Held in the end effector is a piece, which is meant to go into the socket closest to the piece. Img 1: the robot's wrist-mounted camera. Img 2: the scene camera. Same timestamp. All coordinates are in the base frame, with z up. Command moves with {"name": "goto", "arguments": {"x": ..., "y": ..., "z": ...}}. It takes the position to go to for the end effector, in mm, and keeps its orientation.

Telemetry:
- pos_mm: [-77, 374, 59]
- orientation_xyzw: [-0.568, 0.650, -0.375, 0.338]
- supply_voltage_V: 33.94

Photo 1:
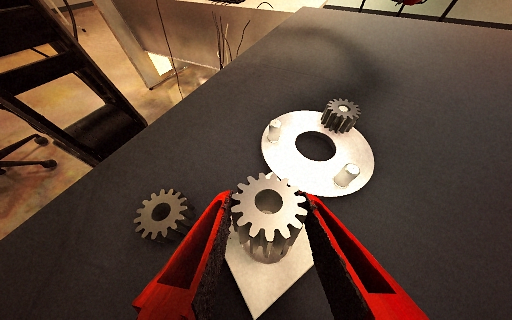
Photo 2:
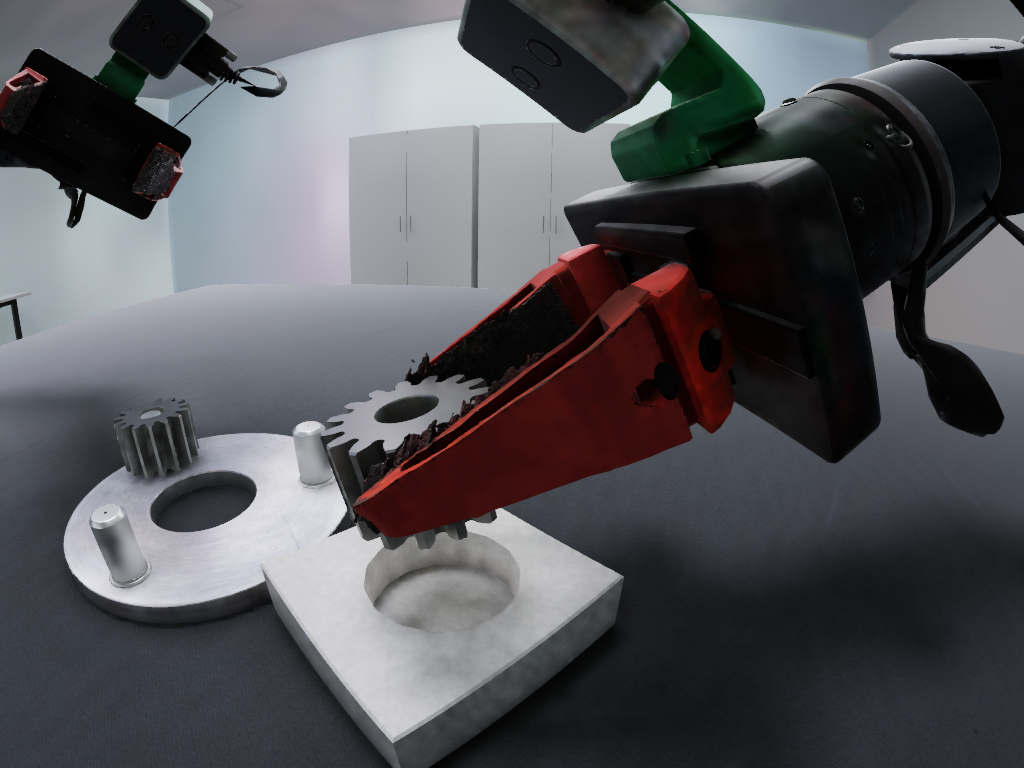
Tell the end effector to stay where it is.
{"name": "goto", "arguments": {"x": -77, "y": 374, "z": 59}}
